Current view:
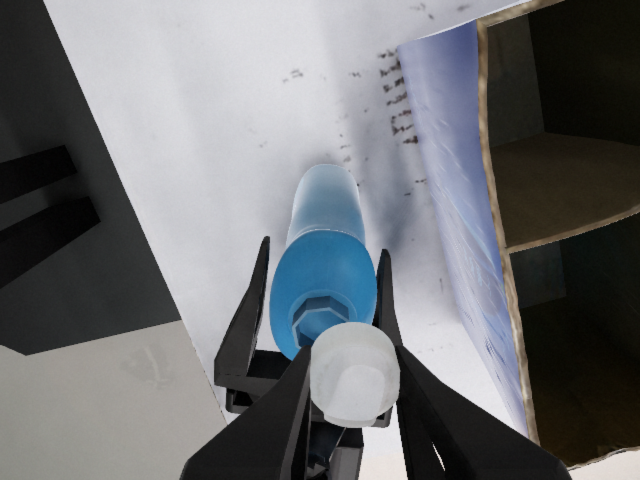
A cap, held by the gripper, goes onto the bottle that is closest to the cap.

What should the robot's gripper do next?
Shift the cap 12.0 mm to the left and 6.5 mm further from the camera. Then push it straight on.
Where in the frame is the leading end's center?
(352, 358)
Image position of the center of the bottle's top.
(321, 333)
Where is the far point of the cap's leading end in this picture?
(352, 393)
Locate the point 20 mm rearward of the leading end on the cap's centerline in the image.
(355, 397)
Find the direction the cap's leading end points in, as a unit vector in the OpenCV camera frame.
[0.02, -0.38, 0.93]
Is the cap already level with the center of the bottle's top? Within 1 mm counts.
No
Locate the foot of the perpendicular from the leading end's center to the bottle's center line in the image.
(320, 373)
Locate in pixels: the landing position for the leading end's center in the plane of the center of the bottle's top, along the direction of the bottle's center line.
(349, 320)
